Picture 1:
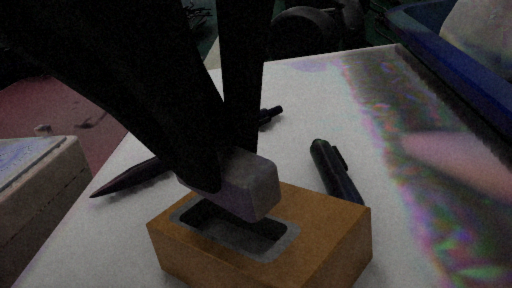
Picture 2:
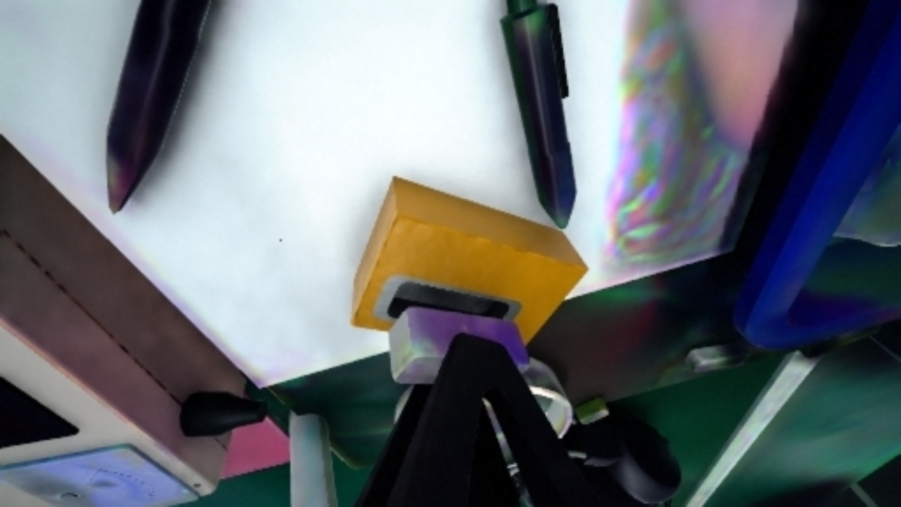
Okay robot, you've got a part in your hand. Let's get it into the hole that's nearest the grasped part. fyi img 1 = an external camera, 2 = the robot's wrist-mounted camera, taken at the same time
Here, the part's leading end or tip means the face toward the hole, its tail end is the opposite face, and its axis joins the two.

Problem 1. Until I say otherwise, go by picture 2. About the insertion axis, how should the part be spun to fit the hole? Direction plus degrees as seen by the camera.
CCW 4°
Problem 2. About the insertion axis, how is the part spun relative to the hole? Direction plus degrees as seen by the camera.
CW 4°
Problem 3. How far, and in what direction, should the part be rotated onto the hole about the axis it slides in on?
4 degrees counterclockwise
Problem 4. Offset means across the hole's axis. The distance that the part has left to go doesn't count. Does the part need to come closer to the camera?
No.
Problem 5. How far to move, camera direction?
4.5 mm away from the camera.
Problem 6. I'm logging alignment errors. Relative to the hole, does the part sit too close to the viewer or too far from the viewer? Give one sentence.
It sits too close to the viewer.
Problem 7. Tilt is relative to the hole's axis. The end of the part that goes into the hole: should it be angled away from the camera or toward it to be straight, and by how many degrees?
Away from the camera, 9°
